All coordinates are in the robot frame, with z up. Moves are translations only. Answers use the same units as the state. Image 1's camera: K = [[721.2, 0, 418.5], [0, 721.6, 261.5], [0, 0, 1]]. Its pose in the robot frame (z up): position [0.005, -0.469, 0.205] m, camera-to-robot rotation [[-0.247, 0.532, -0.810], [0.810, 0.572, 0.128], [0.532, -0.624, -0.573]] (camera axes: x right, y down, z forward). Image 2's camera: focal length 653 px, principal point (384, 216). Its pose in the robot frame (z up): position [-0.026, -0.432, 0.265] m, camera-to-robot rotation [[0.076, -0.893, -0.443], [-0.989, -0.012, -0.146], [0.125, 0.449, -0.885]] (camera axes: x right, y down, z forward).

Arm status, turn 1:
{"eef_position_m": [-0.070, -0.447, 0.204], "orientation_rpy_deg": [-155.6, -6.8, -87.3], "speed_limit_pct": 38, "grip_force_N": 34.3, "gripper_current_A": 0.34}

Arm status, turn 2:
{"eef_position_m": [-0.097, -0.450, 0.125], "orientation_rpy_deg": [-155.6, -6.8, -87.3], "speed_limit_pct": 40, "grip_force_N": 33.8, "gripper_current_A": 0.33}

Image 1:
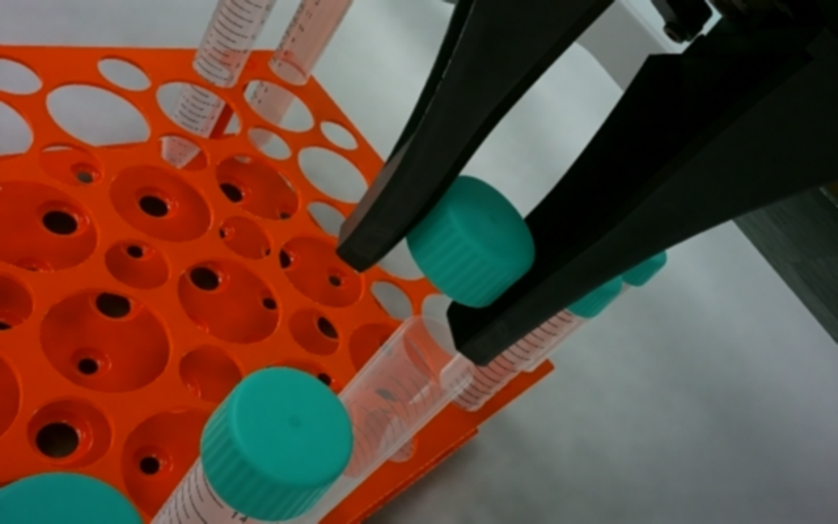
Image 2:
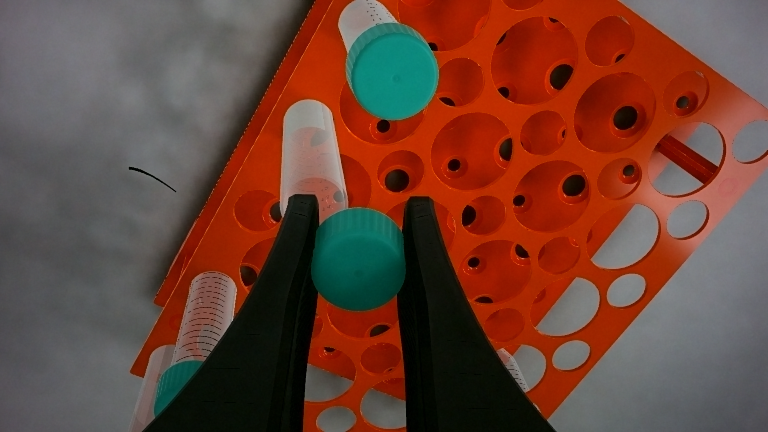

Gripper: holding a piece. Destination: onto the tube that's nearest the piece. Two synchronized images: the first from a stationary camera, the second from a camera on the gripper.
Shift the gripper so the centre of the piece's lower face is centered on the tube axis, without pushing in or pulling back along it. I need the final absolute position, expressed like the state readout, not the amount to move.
[-0.095, -0.440, 0.125]
